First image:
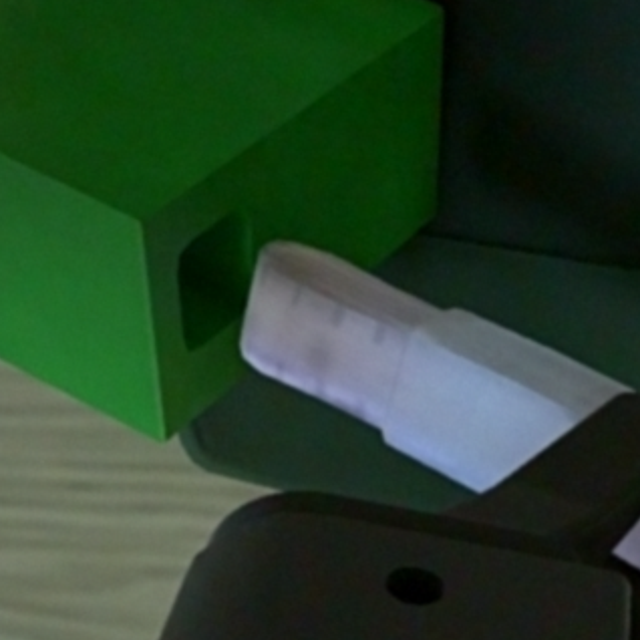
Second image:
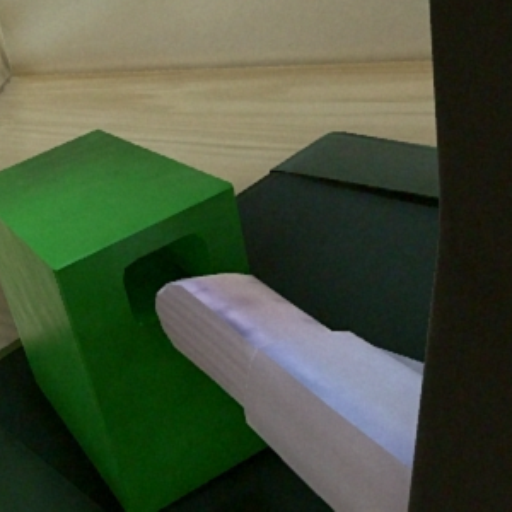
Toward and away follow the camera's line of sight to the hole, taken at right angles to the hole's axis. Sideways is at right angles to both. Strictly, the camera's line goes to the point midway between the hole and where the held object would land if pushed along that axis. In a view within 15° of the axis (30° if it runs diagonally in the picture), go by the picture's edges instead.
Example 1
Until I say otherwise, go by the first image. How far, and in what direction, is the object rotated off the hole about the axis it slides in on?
19.0 degrees clockwise

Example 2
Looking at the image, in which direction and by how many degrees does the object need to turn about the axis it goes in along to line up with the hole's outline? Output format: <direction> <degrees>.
counterclockwise 19.0

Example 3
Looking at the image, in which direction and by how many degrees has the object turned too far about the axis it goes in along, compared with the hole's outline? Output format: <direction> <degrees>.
clockwise 19.0

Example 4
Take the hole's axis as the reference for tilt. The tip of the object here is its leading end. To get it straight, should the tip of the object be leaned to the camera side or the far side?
Lean it 2.1° to the far side.

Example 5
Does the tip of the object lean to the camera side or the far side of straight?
It leans to the camera side, by 2.1°.
